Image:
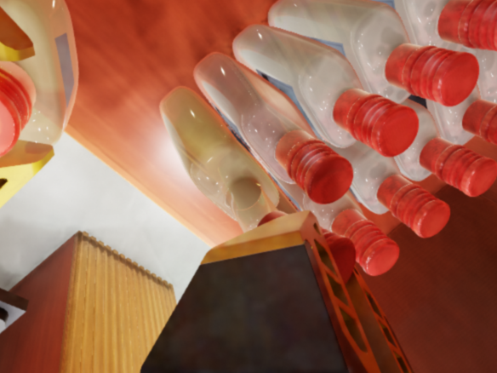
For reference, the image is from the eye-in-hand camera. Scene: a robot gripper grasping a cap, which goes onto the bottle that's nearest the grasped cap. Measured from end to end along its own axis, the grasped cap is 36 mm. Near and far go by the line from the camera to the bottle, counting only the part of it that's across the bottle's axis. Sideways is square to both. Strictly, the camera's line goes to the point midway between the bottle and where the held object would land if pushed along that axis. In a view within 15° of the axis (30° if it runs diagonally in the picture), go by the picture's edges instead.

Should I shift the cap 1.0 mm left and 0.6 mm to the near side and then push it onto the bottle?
Not yet. Swing the cap's rear end 21° left, pivoting on its leading end. Then make that move, and push it straight on.
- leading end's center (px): (271, 233)
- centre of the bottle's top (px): (265, 228)
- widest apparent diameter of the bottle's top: 42 px
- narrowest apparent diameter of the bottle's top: 31 px
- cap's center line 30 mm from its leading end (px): (324, 260)
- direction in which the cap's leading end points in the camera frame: [-0.66, -0.24, 0.71]
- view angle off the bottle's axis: 42°
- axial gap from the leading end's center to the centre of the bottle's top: 4.0 mm
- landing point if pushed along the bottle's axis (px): (268, 228)
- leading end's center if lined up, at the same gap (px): (269, 233)
